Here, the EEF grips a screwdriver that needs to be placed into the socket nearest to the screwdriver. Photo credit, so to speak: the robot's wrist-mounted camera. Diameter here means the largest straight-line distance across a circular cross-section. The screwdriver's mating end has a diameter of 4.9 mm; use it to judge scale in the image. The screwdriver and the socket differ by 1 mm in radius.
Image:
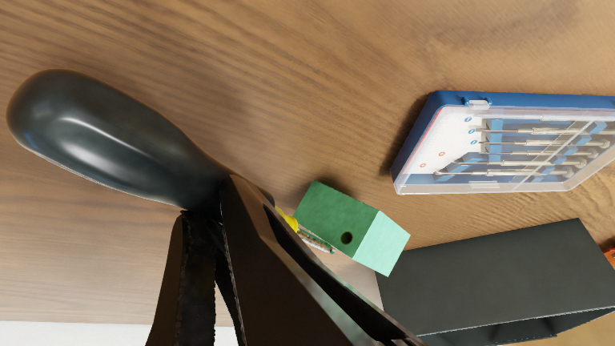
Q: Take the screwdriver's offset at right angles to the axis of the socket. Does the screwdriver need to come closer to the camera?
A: Yes.
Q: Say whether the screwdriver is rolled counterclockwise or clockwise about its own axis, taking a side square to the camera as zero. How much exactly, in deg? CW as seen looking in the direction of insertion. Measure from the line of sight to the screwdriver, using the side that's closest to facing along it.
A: Unclear from this view: somewhere between 11 degrees clockwise and 22 degrees counterclockwise. I'd look again from closer, or from another side.
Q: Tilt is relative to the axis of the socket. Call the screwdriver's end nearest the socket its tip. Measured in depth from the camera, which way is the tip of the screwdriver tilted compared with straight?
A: Away from the camera
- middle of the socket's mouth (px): [346, 238]
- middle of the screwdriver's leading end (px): [334, 251]
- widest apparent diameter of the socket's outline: 12 px
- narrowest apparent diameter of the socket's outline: 10 px
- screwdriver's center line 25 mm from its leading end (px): [312, 240]
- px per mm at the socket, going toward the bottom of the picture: 1.8
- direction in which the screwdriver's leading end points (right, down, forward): [0.49, 0.40, 0.77]
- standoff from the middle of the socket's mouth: 1.8 mm
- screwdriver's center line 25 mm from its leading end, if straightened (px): [308, 238]
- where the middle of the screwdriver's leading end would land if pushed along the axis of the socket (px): [336, 252]
